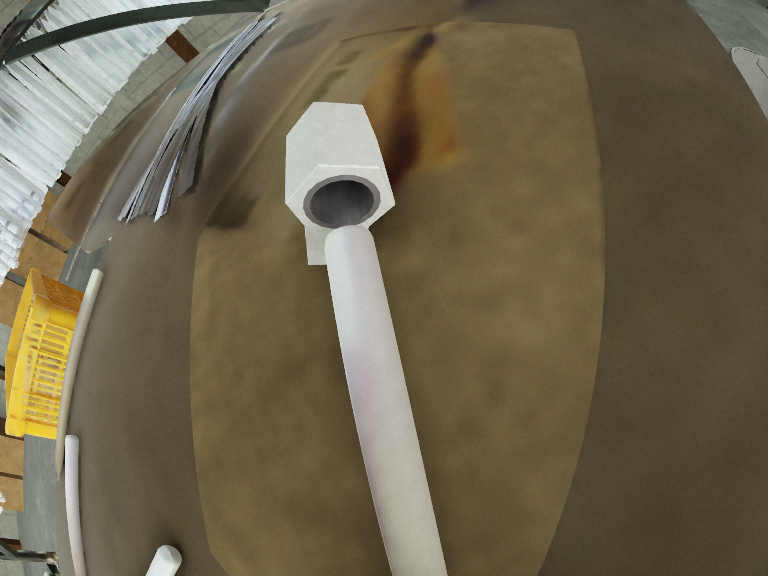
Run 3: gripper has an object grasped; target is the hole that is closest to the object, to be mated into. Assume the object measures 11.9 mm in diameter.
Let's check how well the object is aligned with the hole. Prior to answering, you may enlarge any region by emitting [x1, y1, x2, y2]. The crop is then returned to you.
[170, 100, 470, 400]
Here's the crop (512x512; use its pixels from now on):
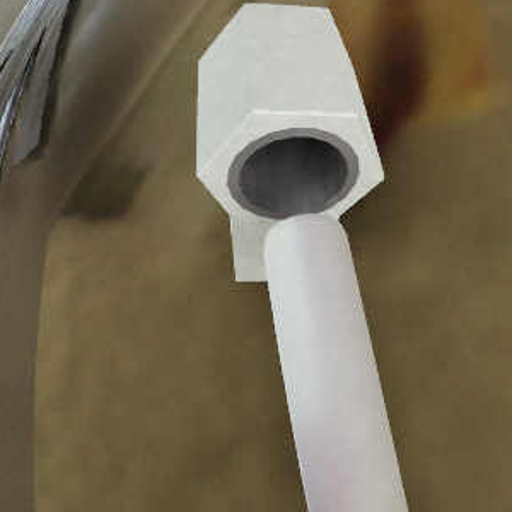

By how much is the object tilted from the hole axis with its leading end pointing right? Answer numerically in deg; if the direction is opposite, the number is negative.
-1

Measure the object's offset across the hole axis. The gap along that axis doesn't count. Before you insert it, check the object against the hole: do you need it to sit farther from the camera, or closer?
Farther

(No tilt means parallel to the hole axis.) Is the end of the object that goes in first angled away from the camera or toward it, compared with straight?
toward

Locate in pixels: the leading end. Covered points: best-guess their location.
(303,231)

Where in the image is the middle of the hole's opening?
(293,177)

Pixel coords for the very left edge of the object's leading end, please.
(263,238)

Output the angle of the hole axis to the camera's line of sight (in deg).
47°

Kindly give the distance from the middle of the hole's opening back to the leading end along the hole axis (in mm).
11.1 mm

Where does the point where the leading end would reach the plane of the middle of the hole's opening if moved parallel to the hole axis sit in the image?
(294,174)
